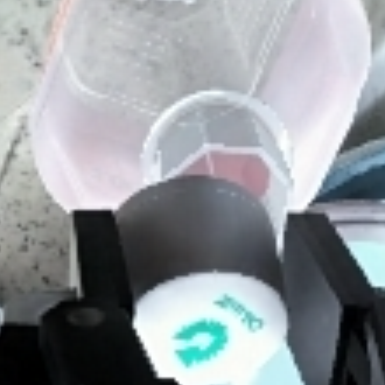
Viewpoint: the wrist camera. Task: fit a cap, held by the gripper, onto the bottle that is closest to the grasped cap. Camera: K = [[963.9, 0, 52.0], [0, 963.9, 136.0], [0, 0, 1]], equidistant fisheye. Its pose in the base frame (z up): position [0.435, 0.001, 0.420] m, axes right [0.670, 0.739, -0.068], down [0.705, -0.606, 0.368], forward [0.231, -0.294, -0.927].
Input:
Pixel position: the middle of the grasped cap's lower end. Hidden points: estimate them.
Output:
(187, 243)
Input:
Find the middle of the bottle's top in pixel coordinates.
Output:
(225, 208)
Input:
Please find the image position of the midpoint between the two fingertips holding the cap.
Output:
(194, 259)
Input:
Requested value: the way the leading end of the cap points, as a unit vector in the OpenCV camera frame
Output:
[0.00, -0.59, 0.81]
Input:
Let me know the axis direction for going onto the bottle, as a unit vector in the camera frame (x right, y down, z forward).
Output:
[0.07, -0.37, 0.93]
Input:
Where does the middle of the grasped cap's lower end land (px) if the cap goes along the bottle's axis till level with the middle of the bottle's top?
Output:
(185, 227)
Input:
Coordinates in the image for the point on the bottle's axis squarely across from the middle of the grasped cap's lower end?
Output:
(228, 224)
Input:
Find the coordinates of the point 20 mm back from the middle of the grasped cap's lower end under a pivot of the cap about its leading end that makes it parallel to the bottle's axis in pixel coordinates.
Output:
(193, 298)
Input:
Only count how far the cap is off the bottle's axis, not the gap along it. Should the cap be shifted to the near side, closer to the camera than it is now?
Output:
Yes
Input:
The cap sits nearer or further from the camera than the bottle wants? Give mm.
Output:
Further, 2.4 mm.
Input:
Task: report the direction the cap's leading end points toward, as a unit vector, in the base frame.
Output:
[-0.23, 0.12, -0.97]
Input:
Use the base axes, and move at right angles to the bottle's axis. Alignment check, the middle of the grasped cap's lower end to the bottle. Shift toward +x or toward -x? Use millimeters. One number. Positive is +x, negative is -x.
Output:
2.0
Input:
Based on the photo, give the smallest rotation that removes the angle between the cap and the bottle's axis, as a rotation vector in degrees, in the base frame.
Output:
[-7, -13, 0]
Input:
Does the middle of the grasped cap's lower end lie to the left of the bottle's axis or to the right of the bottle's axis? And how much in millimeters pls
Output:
left, 8.3 mm
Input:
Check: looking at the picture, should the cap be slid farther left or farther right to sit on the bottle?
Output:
Farther right
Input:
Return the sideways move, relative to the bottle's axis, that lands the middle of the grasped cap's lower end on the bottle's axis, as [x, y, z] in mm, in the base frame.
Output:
[2.0, 8.4, 0.0]
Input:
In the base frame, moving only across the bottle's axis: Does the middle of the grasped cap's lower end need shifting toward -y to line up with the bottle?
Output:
no
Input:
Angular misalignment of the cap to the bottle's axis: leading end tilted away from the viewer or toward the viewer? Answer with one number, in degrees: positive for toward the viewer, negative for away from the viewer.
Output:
15
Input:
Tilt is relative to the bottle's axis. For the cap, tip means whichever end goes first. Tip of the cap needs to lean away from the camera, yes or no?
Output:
Yes
